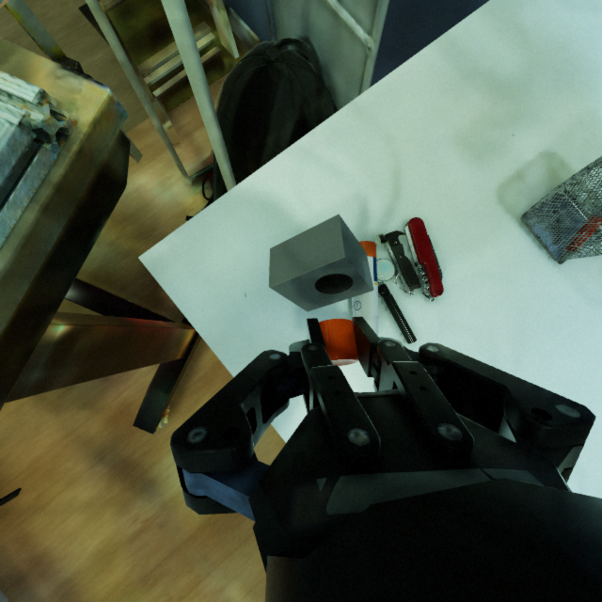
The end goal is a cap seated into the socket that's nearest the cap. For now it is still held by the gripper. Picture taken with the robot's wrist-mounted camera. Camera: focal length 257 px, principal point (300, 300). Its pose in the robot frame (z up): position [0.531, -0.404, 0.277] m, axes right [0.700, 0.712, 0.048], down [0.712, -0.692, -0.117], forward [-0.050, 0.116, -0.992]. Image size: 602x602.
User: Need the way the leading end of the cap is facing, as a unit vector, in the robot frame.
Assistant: [-0.72, 0.64, -0.29]
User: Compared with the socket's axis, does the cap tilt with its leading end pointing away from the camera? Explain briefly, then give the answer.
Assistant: If it were straight, the cap would be seen about 67° from end-on
It's seen about 73° from end-on
Its rear end leans 73 - 67 = 6° away from the camera, so its leading end points towards the camera
Final answer: No
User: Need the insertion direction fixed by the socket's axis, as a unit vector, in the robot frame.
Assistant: [-0.68, 0.64, -0.37]
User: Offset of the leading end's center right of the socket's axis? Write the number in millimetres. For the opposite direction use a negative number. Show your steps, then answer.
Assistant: Leading end at (333, 325), socket at (333, 284)
Gap along the axis ≈ 32.1 mm
Pushed straight in, it lands at (329, 284)
Its miss has a component of 4.7 px left
Scale that way ≈ 1.38 px/mm
Offset = 4.7 / 1.38 = 3.4 mm
Final answer: -3.4
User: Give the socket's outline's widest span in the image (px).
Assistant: 39 px
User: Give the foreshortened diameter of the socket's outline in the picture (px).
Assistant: 20 px
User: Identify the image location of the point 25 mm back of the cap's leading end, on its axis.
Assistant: (337, 362)
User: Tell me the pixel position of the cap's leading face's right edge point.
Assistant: (353, 323)
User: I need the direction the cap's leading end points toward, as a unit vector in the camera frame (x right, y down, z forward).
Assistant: [-0.06, -0.92, 0.40]
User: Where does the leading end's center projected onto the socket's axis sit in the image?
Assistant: (338, 324)
